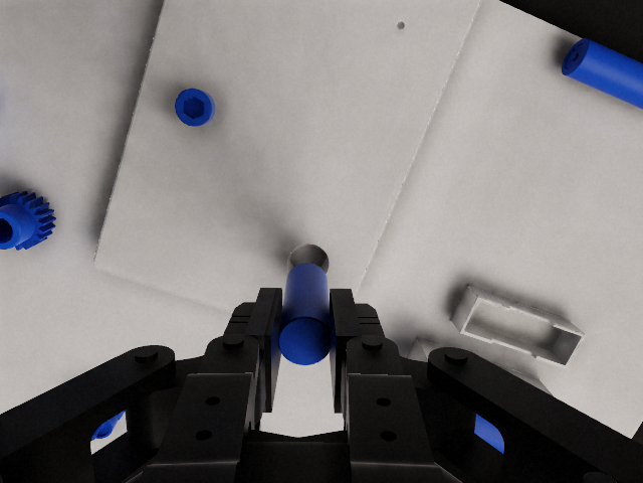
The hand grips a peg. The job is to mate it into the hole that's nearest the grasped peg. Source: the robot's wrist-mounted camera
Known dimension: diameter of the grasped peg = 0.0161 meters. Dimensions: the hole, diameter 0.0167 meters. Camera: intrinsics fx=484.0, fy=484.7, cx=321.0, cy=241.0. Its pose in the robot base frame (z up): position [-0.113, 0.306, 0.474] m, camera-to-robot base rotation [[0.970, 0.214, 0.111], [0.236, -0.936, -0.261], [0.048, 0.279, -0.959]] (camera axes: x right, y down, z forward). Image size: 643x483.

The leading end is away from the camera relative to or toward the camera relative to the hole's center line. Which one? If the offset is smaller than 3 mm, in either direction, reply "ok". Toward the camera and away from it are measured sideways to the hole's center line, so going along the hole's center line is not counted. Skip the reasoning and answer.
Away

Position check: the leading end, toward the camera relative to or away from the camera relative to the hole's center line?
Away

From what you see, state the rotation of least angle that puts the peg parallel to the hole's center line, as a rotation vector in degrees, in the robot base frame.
[-1, 2, 0]

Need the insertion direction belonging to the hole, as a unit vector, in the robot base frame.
[0.00, 0.00, -1.00]
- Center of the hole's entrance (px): x=308, y=263

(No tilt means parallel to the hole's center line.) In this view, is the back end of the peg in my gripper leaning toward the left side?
Yes

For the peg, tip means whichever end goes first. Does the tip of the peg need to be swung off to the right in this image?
No.
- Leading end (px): x=307, y=281

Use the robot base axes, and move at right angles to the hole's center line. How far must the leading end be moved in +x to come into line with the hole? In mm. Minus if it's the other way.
-0.2
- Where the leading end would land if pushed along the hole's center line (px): x=306, y=272
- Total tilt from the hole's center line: 2°
